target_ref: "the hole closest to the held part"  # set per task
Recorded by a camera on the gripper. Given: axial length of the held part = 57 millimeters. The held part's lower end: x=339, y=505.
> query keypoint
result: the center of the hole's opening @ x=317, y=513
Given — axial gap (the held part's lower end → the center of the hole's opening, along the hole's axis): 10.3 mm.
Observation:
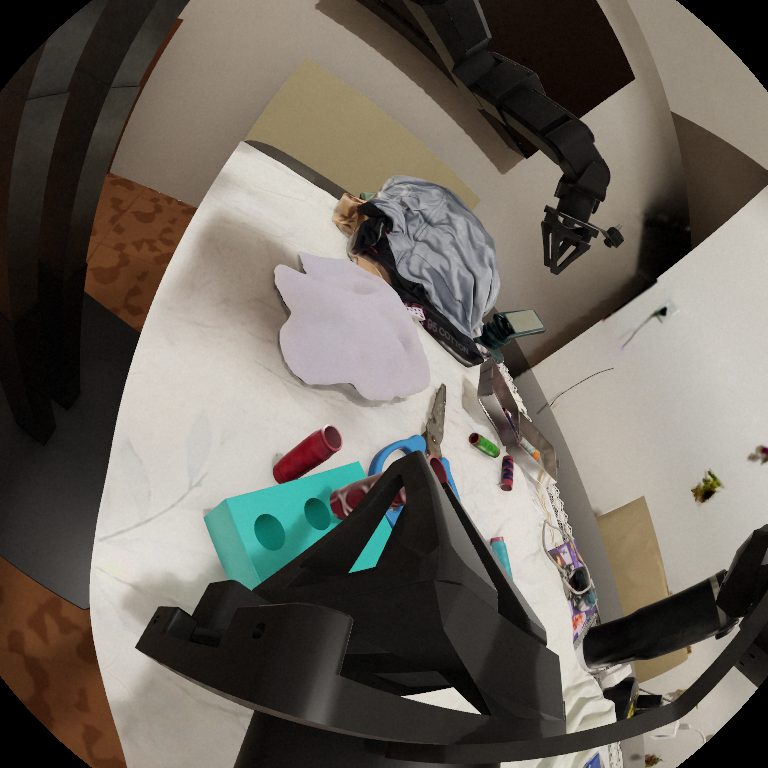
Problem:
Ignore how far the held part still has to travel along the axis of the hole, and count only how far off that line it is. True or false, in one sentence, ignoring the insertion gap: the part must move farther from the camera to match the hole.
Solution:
False, it must not move farther from the camera.

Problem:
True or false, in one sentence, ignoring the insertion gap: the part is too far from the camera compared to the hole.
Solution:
True, it is too far from the camera.

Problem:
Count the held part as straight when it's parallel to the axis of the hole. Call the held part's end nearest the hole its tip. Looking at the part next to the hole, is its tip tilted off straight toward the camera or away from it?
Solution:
Its tip is tilted off toward the camera.

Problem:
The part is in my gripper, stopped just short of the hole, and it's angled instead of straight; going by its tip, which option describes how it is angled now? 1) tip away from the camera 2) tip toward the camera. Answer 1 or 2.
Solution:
2

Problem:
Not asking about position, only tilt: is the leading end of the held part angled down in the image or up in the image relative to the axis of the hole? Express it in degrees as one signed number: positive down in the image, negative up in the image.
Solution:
-6

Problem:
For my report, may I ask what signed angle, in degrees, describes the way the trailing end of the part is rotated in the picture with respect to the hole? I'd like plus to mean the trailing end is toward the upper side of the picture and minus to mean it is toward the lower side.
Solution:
-6°
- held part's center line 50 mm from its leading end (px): x=424, y=478
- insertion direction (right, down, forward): [-0.67, 0.52, 0.54]
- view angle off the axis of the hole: 36 degrees
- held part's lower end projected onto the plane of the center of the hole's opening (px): x=327, y=510
